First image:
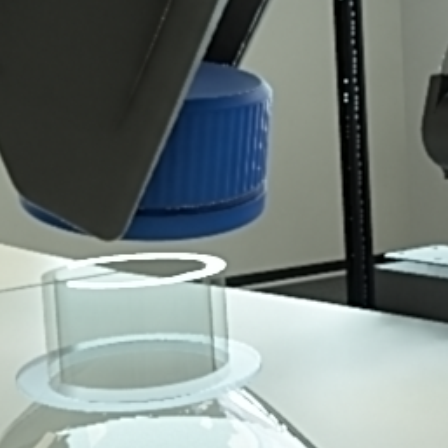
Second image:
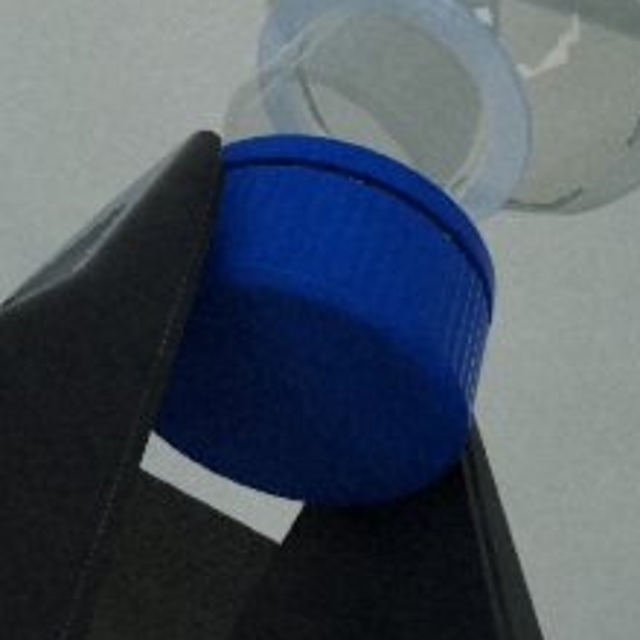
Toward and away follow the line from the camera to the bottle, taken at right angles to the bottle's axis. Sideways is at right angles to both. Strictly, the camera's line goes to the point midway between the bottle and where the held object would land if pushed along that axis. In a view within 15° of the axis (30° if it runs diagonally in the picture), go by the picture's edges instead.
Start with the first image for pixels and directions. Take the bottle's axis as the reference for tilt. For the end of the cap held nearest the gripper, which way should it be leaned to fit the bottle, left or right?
left
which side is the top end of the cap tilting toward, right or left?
right
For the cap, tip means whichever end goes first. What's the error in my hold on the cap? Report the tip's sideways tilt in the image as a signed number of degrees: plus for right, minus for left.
-5.0°
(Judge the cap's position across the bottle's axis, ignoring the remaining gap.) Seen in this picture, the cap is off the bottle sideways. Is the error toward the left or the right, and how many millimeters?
Toward the right, 1.8 mm
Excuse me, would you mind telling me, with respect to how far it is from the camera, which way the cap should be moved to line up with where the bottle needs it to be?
Farther from the camera
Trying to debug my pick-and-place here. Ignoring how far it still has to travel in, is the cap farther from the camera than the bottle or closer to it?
Closer
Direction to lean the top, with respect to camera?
Away from the camera.
